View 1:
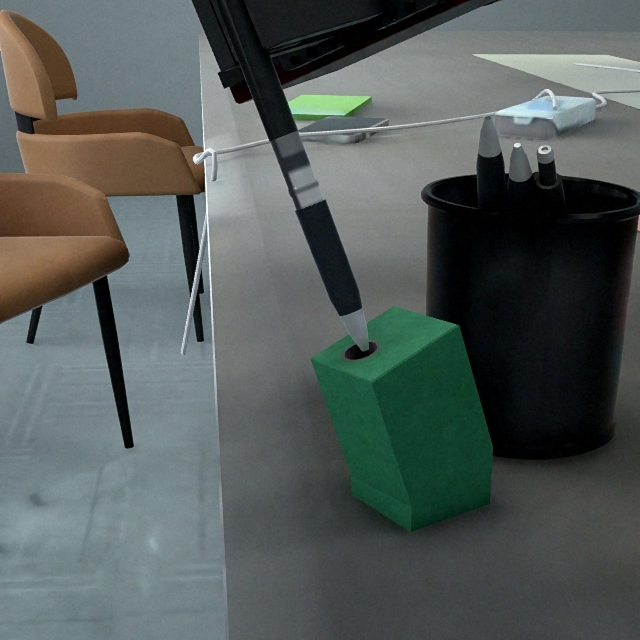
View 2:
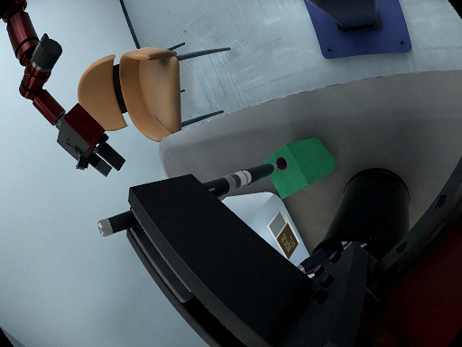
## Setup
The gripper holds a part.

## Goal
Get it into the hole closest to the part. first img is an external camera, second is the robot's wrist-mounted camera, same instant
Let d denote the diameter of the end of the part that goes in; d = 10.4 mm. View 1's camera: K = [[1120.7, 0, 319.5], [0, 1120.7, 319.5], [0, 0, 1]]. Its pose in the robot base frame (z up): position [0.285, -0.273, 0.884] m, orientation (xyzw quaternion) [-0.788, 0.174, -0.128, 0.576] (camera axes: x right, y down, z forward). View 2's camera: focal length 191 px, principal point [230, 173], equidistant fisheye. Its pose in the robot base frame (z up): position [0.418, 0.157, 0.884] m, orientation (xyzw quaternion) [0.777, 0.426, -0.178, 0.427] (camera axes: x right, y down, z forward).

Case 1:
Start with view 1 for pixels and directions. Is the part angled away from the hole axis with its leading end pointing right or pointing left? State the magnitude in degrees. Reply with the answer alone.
3° right
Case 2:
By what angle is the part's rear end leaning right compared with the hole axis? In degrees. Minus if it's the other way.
-3
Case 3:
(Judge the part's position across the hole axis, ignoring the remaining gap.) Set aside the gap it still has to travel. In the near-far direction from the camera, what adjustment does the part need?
Move it farther from the camera.
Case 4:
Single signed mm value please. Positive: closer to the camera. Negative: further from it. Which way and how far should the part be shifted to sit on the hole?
-5
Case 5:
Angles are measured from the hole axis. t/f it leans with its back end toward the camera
false
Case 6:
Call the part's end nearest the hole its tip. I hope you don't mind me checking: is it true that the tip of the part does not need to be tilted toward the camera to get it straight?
Yes
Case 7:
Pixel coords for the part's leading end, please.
[365, 350]
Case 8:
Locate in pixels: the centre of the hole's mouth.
[360, 350]
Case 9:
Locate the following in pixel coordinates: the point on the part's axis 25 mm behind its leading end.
[339, 281]
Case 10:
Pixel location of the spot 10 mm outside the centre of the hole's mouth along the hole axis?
[352, 325]
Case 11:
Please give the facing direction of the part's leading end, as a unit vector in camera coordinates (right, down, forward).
[0.36, 0.92, 0.13]
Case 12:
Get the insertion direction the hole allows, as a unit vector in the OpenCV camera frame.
[0.29, 0.86, 0.42]
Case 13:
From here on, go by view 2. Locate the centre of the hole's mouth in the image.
[281, 163]
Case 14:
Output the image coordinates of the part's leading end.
[276, 165]
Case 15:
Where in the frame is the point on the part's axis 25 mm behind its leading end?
[263, 170]
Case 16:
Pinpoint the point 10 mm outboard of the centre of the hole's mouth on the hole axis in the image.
[274, 166]
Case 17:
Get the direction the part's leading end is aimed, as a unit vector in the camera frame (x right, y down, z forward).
[0.59, -0.18, 0.79]
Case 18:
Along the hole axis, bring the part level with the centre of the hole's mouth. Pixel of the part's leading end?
[277, 165]
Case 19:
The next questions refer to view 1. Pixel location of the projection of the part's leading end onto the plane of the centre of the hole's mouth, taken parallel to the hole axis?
[367, 355]
